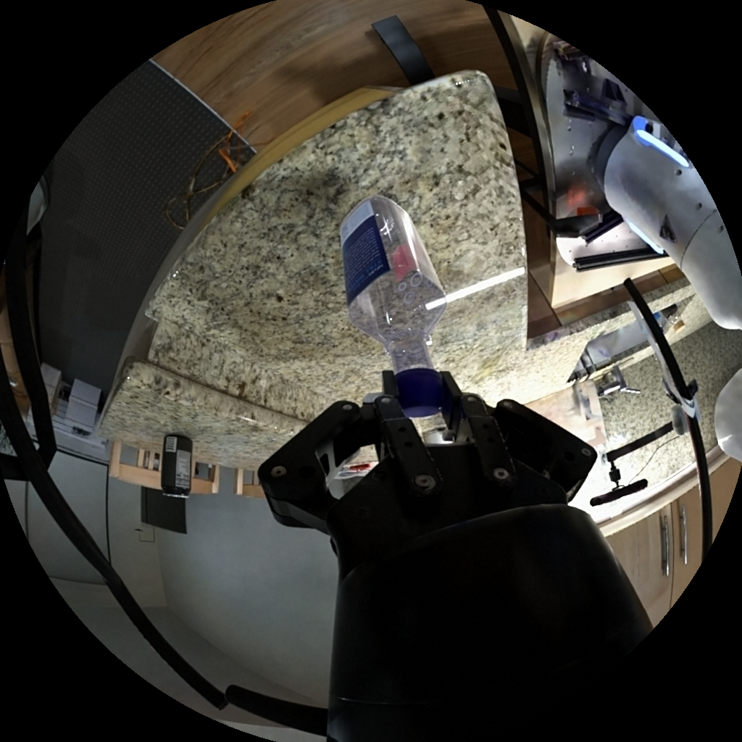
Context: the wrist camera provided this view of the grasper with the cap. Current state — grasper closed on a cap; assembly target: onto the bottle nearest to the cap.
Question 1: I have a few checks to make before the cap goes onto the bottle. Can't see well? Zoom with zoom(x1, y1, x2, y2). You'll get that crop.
zoom(360, 340, 460, 440)
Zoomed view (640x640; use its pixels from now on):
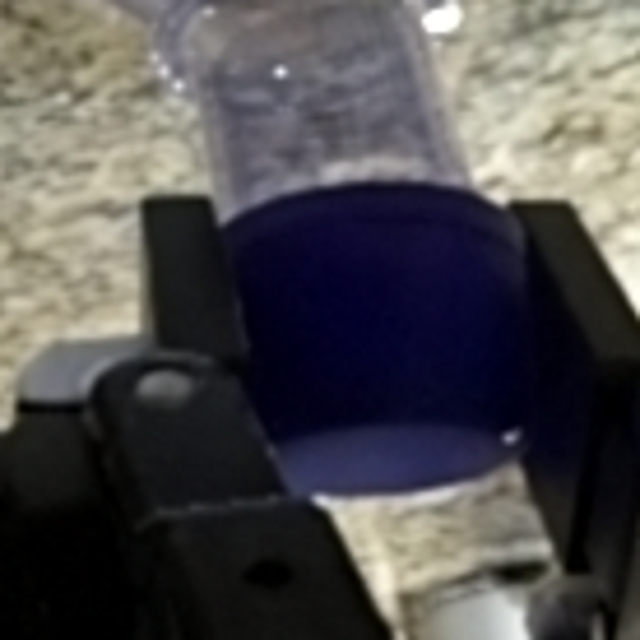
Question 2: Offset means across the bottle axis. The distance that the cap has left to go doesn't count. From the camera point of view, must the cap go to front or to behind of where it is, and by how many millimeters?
To front, 3 mm
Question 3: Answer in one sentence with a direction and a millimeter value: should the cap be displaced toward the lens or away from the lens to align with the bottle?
It should be displaced 3 mm toward the lens.
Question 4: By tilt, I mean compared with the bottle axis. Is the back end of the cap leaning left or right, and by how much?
Left, 8°
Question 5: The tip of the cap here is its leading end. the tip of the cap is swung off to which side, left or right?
right
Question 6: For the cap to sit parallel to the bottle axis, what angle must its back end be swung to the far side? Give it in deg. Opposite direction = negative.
-1
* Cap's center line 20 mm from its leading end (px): (376, 444)
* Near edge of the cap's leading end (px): (346, 180)
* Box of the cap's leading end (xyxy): [203, 177, 520, 305]
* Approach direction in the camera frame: [-0.13, -0.88, 0.46]
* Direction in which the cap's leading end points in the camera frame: [0.00, -0.91, 0.42]
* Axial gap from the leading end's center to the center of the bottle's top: 3 mm
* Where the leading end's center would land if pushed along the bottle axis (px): (356, 222)
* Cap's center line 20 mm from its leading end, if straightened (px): (404, 438)
